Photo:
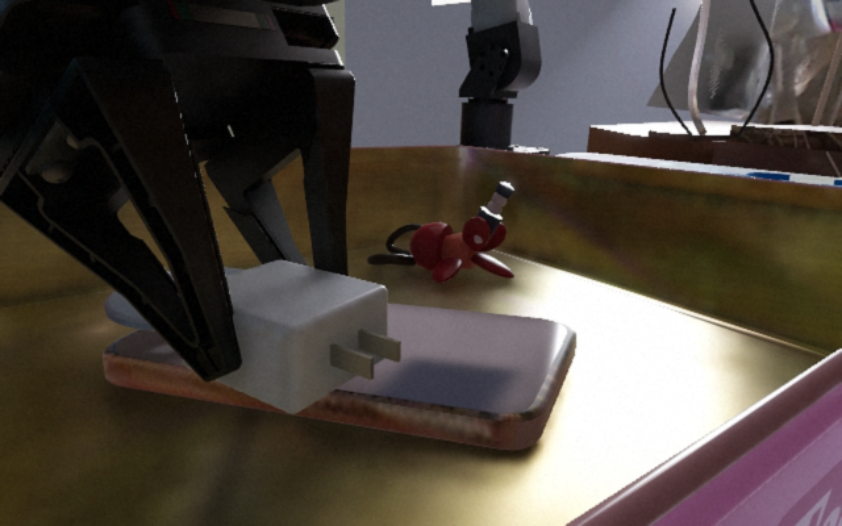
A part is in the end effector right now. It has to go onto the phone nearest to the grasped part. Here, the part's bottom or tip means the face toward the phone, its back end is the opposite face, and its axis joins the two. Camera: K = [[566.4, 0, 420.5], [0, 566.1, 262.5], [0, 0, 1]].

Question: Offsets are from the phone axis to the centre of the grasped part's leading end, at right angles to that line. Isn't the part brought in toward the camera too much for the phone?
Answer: Yes
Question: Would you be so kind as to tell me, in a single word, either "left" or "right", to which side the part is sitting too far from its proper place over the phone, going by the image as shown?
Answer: left
